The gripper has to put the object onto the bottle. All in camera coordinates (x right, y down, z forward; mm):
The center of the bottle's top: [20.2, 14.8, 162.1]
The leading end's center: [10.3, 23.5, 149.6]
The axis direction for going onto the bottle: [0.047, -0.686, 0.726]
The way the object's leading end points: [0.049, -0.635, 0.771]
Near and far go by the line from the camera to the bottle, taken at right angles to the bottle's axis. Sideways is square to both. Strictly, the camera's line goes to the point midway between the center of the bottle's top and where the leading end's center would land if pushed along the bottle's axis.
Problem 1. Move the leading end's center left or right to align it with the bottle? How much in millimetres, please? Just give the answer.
right, 9 mm
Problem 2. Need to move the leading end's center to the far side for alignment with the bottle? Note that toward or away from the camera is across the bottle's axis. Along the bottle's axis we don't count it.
yes
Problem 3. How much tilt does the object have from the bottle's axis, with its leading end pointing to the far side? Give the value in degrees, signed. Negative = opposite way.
3.9
